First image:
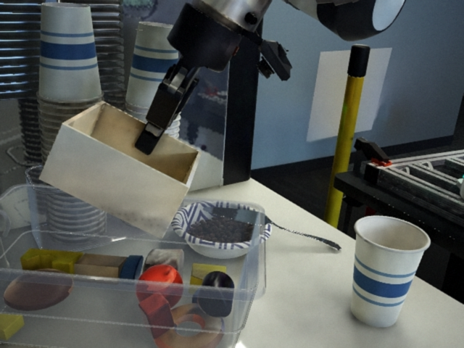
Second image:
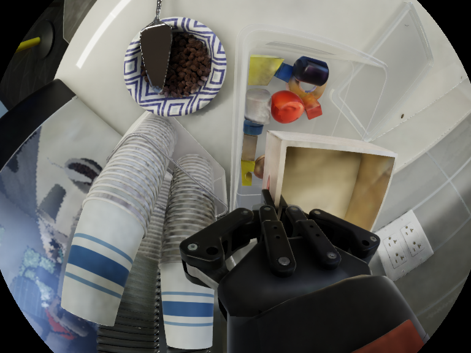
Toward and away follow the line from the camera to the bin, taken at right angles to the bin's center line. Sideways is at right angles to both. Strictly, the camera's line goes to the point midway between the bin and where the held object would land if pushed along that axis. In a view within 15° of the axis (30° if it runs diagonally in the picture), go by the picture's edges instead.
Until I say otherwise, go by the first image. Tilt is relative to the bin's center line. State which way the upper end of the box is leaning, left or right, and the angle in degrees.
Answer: Right, 24 degrees

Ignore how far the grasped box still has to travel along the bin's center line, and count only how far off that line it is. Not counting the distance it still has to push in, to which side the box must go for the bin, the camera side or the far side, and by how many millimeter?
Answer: To the camera side, 2.7 mm.

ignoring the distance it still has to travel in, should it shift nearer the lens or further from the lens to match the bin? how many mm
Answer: nearer the lens, 2.7 mm
